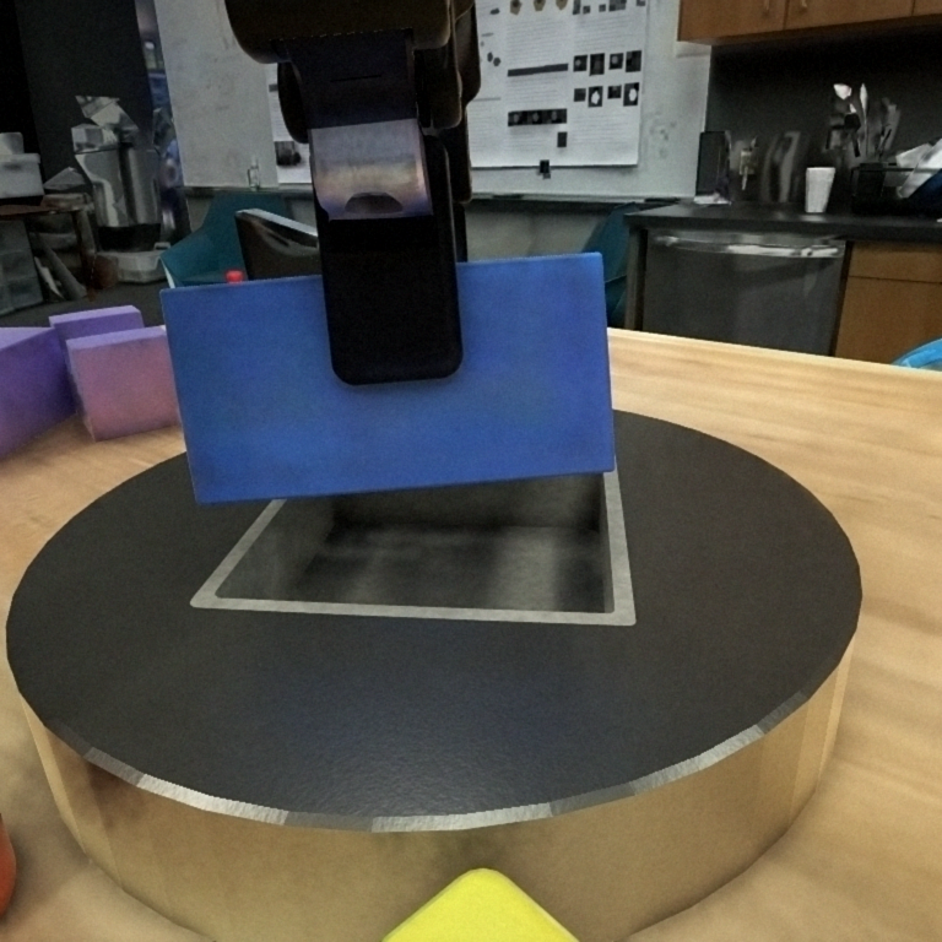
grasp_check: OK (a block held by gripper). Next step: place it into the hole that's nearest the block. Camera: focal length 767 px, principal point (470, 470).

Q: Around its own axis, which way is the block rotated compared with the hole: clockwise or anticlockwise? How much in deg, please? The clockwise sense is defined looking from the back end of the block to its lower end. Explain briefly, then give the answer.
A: Across its lower end, its midline runs from (253, 463) to (589, 435)
Matched to the hole, that would run from (260, 459) to (590, 439)
So it's rolled about 7° anticlockwise
So: Anticlockwise, 7°
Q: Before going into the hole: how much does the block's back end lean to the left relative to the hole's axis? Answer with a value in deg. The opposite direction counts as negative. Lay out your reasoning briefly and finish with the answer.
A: Lower end at (419, 449)
10 mm back along its center line: (415, 405)
If it were straight, that would be at (417, 407)
The difference has a component of 1.8 px to the left
At about 4.54 px/mm, that's 1.8 / 4.54 = 0.4 mm
Its back end leans asin(0.4 / 10) = 2° that way, so its lower end points to the right
So: 2
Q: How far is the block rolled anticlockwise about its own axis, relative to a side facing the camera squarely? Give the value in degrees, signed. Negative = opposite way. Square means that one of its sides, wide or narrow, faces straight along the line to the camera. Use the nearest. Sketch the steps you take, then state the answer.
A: Across its lower end, its midline runs from (253, 463) to (589, 435)
Square to the camera, that would run from (249, 467) to (586, 432)
So it's rolled about 6° clockwise
So: -6
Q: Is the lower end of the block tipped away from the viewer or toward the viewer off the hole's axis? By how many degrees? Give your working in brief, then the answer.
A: If it were straight, the block would be seen about 68° from end-on
It's seen about 80° from end-on
Its back end leans 80 - 68 = 12° away from the viewer, so its lower end points toward the viewer
So: Toward, 12°
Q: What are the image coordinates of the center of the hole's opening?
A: (438, 513)
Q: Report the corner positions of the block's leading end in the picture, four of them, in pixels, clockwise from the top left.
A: (190, 507), (294, 435), (571, 411), (617, 472)
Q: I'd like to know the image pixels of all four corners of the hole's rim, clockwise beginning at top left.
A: (326, 449), (602, 452), (615, 614), (208, 598)
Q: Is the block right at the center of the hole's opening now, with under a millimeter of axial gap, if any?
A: No
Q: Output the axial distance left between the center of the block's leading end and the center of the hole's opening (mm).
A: 15.3 mm
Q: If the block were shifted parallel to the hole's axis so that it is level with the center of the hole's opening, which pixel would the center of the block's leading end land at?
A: (424, 510)
